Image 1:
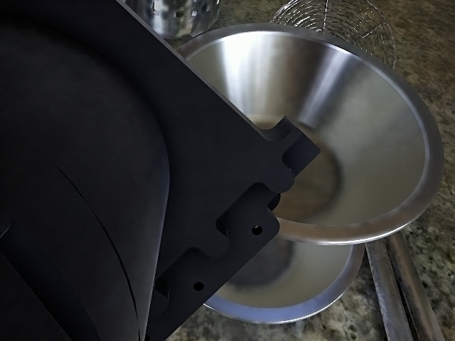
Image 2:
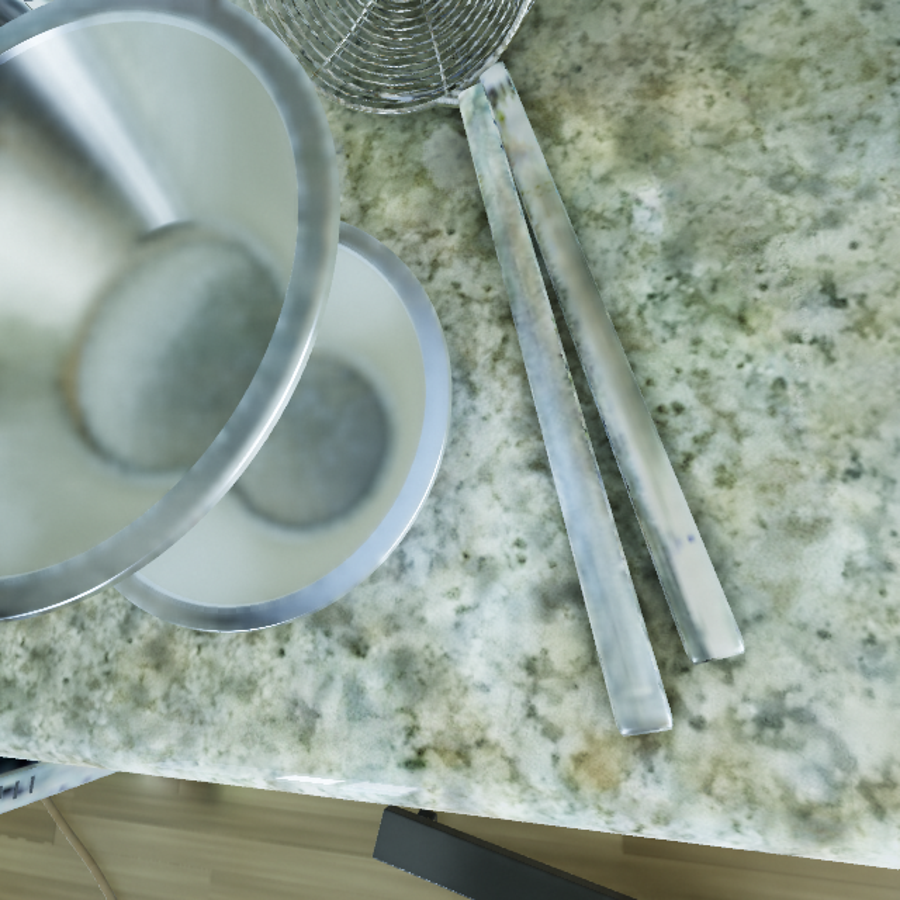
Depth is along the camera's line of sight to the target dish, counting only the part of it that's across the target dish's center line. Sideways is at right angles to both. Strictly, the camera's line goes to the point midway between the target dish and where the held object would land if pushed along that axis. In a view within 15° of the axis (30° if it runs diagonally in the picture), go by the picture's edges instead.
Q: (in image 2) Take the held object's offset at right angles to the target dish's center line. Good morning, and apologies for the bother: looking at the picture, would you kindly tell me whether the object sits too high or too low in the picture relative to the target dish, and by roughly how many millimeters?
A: Too high, by 6 mm

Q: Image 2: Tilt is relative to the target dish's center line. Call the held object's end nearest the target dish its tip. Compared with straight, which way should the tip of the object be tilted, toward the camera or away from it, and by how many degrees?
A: Away from the camera, 2°
